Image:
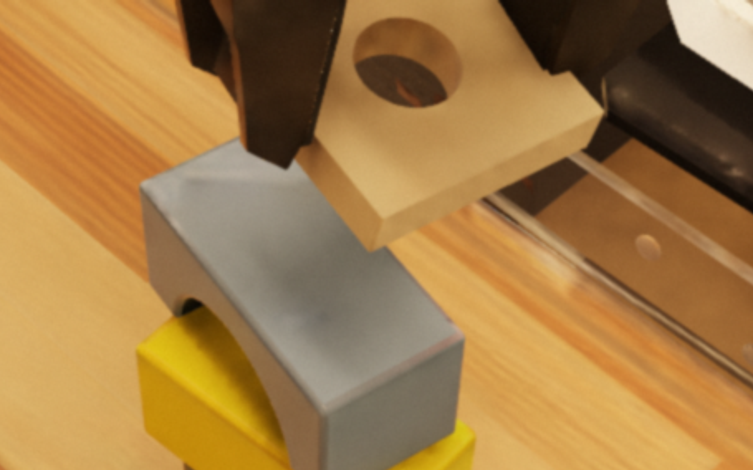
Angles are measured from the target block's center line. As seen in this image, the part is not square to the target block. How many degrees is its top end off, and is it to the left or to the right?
10 degrees, to the right

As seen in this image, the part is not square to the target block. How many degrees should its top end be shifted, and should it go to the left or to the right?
10 degrees, to the left

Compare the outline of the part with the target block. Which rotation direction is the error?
Counterclockwise

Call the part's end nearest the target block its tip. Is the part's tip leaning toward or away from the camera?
It's leaning away from the camera.

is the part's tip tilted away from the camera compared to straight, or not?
yes

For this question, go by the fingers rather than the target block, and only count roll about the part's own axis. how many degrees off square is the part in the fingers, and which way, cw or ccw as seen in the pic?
10° ccw

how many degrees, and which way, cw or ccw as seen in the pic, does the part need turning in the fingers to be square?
10° cw

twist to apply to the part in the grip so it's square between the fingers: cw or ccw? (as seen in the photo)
cw

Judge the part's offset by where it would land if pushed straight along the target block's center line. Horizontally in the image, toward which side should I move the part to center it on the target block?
The left.

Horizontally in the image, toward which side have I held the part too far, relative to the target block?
The right.

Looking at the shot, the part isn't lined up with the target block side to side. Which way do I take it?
Left
